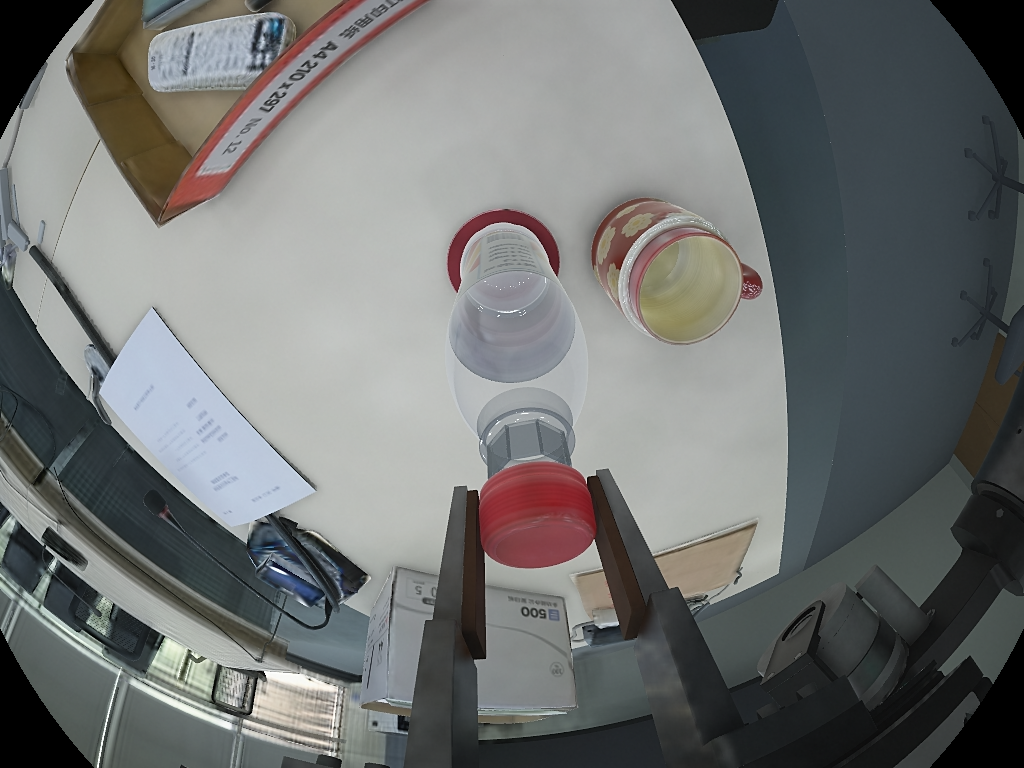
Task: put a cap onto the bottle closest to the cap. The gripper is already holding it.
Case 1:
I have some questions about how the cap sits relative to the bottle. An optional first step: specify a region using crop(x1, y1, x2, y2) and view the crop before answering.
crop(460, 400, 610, 550)
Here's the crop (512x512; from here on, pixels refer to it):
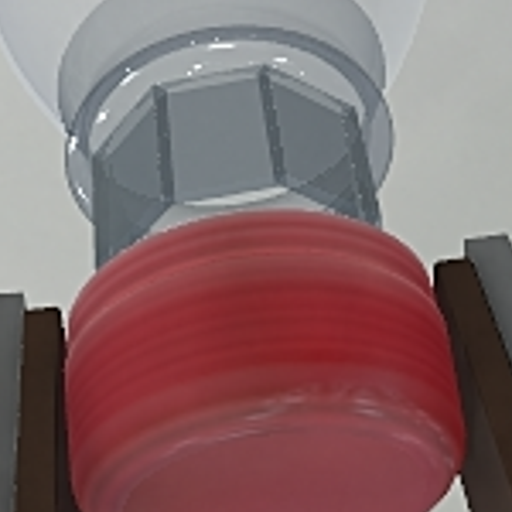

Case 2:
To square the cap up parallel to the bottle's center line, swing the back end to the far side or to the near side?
Near side

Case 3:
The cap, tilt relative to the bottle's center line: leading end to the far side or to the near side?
Near side
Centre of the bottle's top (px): (246, 280)
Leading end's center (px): (251, 322)
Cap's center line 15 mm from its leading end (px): (271, 472)
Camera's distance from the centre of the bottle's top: 11.9 cm
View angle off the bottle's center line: 50 degrees
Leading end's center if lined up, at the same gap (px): (251, 318)
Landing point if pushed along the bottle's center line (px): (246, 285)
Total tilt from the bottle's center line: 4 degrees
